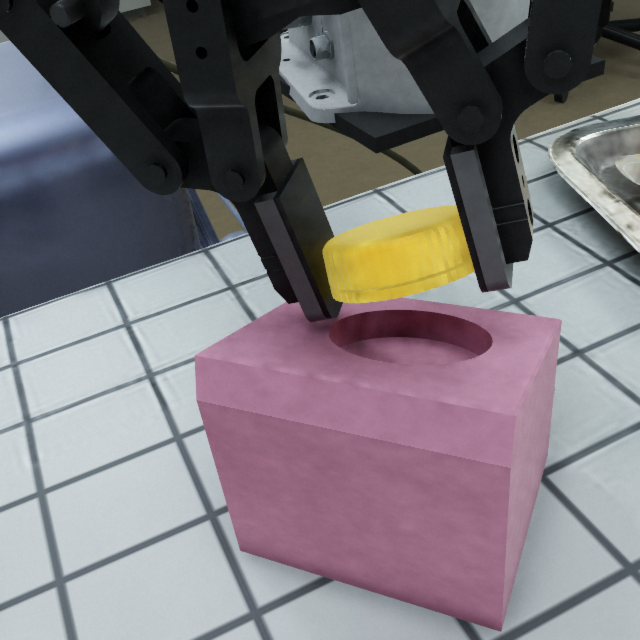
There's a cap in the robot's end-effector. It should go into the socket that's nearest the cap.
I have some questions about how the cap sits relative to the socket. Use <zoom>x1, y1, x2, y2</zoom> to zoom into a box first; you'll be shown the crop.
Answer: <zoom>250, 170, 530, 450</zoom>
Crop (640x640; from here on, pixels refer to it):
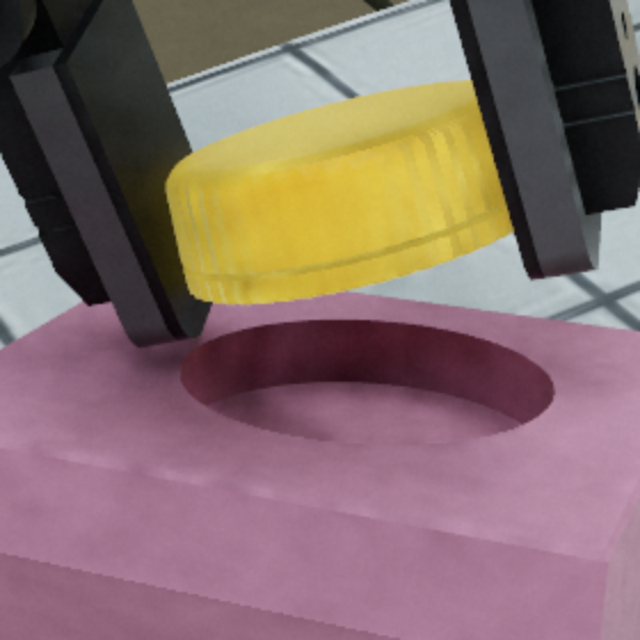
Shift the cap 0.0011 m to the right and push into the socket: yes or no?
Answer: No. Tilt the cap's back end 16° to the right and 2° nearer to the camera, pivoting on its leading end. Then make that move, and guide it straight in.
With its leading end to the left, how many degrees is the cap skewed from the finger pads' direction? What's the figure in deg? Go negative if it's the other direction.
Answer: 0
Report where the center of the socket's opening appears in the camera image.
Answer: (365, 375)
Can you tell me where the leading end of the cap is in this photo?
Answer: (361, 245)
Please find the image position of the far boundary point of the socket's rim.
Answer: (367, 320)
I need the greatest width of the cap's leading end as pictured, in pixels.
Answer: 361 px
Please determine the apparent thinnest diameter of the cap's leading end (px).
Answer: 76 px
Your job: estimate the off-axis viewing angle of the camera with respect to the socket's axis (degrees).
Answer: 71°
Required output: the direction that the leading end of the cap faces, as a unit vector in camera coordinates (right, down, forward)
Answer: [0.26, 0.94, 0.23]
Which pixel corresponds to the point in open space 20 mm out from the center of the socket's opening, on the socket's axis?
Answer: (374, 205)
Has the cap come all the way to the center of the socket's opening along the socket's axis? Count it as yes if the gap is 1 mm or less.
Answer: no
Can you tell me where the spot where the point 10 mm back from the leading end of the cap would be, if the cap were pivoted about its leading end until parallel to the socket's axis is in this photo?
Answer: (366, 157)
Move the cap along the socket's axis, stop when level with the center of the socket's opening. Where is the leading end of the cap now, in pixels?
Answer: (355, 376)
